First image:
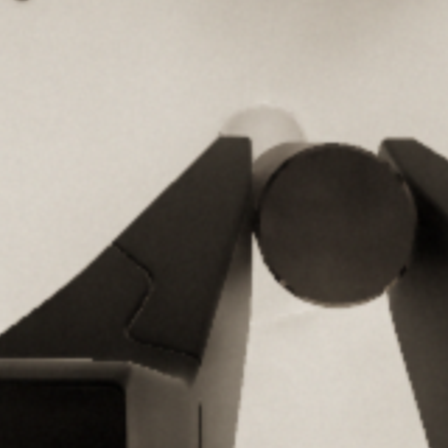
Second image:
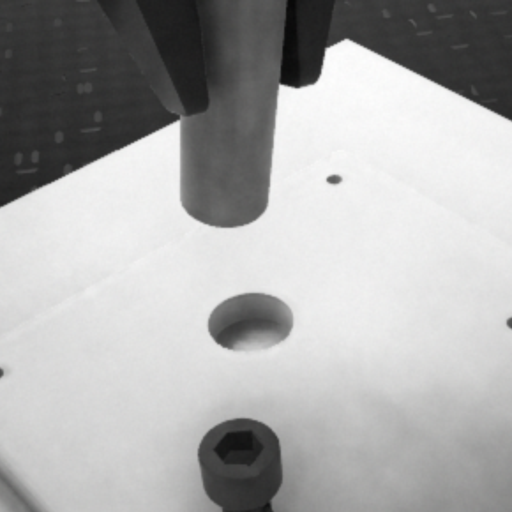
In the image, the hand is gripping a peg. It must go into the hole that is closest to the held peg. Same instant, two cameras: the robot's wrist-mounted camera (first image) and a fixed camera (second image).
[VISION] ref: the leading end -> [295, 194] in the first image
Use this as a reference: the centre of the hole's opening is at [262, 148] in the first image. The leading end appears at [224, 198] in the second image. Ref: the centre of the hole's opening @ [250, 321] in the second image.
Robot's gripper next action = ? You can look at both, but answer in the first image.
Tilt the peg's tail end 4 deg right and 9 deg down in the image, pivoting on its leading end. Shift the peg 2 mm left and 2 mm up in the image. Then slide it straight in.
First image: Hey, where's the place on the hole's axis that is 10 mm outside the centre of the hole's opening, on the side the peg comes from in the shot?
[268, 158]
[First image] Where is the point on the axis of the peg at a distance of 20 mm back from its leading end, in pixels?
[308, 203]
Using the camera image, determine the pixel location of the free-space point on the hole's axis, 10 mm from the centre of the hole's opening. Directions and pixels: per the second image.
[246, 284]
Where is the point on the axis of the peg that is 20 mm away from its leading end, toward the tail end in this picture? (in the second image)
[228, 110]
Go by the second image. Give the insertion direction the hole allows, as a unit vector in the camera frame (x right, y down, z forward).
[0.03, 0.72, 0.70]
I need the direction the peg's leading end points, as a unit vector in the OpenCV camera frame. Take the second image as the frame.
[-0.11, 0.64, 0.76]
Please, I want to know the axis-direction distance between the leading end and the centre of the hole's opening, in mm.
30
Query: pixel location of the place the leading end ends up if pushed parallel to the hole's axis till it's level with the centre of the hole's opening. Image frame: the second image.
[238, 318]
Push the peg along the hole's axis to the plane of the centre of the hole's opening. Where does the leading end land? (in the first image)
[271, 159]
